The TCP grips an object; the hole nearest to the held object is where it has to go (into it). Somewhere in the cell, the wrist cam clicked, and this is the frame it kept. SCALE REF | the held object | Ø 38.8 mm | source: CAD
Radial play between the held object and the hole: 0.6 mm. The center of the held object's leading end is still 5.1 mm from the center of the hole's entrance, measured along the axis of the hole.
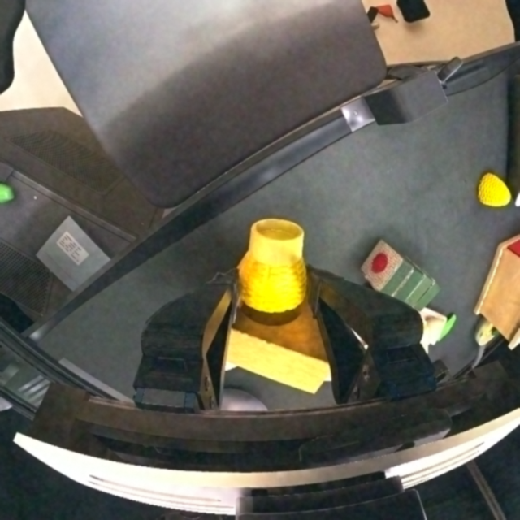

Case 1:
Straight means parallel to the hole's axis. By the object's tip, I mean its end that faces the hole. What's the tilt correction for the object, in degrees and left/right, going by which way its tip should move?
2° left
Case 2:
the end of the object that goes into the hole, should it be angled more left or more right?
left
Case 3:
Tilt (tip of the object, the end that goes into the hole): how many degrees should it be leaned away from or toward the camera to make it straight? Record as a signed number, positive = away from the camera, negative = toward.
11°
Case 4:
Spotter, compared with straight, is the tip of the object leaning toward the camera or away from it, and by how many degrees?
Toward the camera, 11°
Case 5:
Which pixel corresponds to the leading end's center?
(271, 291)
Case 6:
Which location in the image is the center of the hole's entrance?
(271, 297)
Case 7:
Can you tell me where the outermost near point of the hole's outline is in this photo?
(266, 325)
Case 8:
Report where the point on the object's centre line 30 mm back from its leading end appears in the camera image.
(275, 244)
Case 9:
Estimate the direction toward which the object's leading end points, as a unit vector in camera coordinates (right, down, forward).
[-0.06, 0.85, 0.52]
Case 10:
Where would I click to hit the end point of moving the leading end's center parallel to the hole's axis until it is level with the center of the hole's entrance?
(270, 297)
